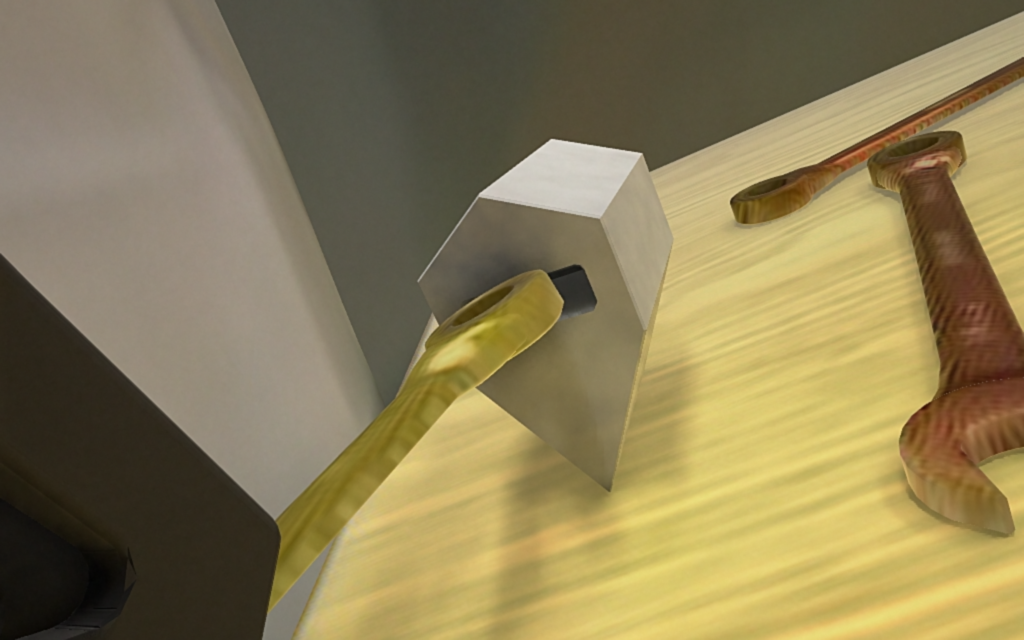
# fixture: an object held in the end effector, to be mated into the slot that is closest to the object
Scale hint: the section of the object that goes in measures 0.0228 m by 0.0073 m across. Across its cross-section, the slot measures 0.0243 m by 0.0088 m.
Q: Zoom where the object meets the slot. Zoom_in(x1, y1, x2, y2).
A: zoom_in(190, 150, 680, 640)
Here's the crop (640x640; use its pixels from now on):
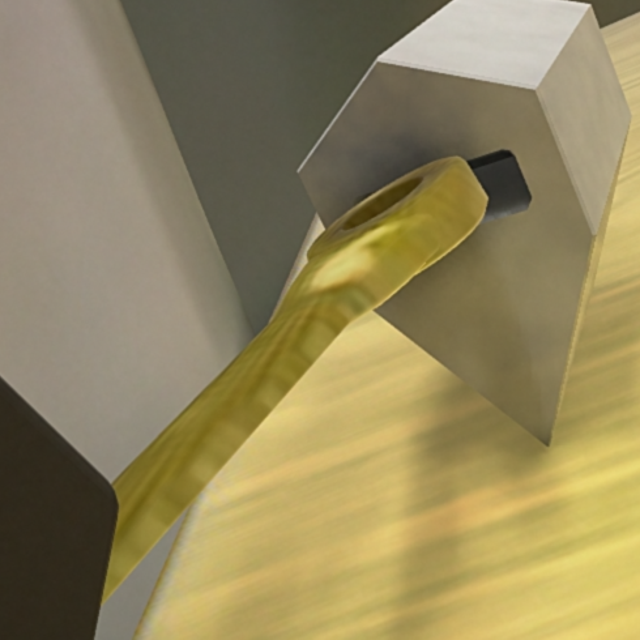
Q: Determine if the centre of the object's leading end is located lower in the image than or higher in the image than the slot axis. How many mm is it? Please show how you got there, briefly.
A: Leading end at [433, 189], slot at [440, 203]
Gap along the axis ≈ 0.3 mm
Pushed straight in, it lands at [434, 188]
Its miss has a component of 14.5 px up in the image
Scale that way ≈ 6.93 px/mm
Offset = 14.5 / 6.93 = 2.1 mm
Final answer: 2.1 mm higher
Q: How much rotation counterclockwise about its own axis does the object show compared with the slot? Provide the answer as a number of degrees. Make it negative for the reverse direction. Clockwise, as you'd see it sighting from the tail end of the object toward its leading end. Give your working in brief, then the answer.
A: Across its leading end, its midline runs from [419, 165] to [448, 212]
Matched to the slot, that would run from [422, 164] to [444, 213]
So it's rolled about 9° counterclockwise
Final answer: +9
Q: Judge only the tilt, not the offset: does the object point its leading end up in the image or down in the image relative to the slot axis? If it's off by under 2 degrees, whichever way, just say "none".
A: Up
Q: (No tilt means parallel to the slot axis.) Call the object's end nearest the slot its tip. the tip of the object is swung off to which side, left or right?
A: right
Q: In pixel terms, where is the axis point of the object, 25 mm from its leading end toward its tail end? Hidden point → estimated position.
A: [346, 283]
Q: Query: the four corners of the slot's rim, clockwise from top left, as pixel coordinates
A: [349, 199], [511, 146], [536, 207], [375, 254]
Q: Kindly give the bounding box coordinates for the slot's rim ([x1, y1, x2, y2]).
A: [349, 146, 536, 254]
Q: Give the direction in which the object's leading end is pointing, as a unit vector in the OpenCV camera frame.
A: [0.40, -0.45, 0.80]
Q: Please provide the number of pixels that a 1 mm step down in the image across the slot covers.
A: 6.9
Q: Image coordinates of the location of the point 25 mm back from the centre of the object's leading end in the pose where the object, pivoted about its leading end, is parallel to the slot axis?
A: [371, 273]
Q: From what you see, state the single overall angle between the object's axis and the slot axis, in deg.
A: 8
